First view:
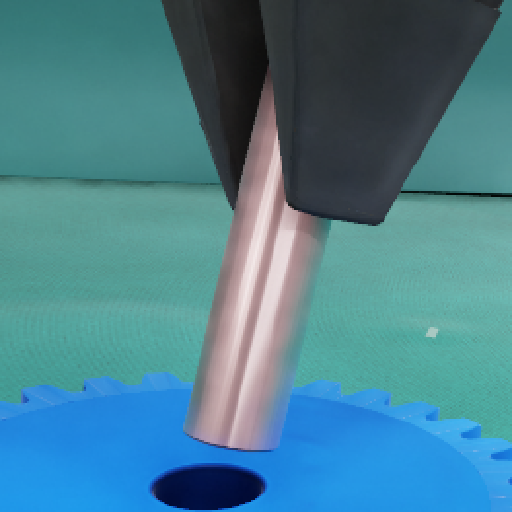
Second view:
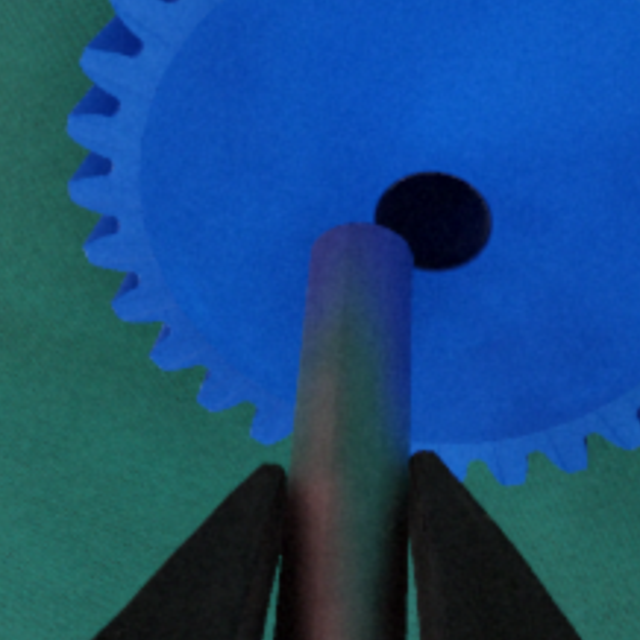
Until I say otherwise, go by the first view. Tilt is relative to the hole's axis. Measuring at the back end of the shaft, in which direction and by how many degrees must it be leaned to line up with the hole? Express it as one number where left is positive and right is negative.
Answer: +10°
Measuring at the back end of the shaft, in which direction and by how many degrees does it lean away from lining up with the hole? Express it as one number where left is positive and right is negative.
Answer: -10°
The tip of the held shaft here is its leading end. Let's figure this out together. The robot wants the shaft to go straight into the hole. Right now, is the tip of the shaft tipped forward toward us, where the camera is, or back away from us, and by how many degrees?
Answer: Forward toward us, 10 degrees.
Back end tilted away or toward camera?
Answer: away
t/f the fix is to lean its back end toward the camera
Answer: true
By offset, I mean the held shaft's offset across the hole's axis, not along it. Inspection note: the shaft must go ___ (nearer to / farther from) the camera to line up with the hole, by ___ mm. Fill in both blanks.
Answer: Farther from, 7.4 mm
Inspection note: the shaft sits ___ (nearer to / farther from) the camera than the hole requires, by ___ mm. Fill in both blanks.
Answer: Nearer to, 7.4 mm
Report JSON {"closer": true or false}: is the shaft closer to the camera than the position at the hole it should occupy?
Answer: {"closer": true}
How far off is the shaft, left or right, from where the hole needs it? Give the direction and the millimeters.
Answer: 2.5 mm right
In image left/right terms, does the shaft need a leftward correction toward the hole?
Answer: Yes
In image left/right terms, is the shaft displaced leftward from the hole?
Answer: No
